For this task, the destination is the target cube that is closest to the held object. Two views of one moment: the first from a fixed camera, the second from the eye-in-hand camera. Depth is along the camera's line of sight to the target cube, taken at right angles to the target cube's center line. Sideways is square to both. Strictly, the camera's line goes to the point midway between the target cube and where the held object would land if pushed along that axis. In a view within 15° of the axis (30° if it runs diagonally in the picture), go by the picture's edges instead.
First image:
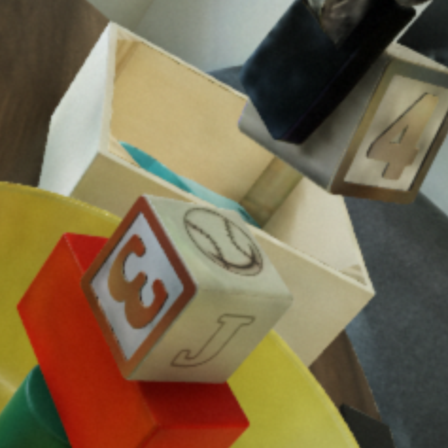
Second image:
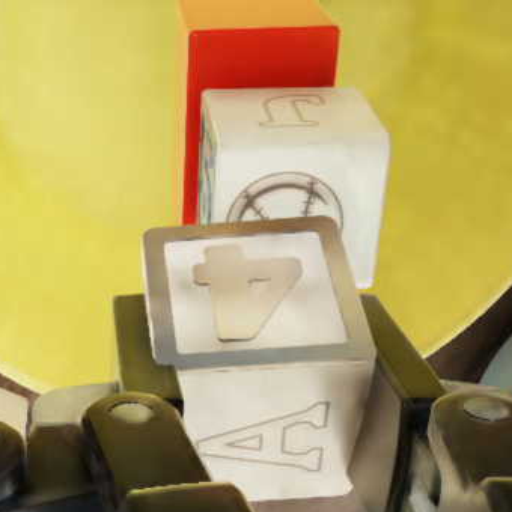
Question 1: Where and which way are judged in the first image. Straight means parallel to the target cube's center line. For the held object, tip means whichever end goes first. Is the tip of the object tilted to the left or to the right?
The tip is tilted to the right.
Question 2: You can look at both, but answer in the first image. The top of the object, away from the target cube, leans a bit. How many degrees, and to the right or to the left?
13° to the left
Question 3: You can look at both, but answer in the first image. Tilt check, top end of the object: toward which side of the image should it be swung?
Right
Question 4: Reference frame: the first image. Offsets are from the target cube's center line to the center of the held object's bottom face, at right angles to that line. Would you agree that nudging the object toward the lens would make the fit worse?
No
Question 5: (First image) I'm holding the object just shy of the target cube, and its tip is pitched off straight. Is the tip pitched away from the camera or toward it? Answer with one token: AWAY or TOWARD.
TOWARD
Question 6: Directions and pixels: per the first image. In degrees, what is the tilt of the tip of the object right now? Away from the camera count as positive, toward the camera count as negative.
-7°
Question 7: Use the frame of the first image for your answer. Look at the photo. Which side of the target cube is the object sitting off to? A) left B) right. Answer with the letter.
B
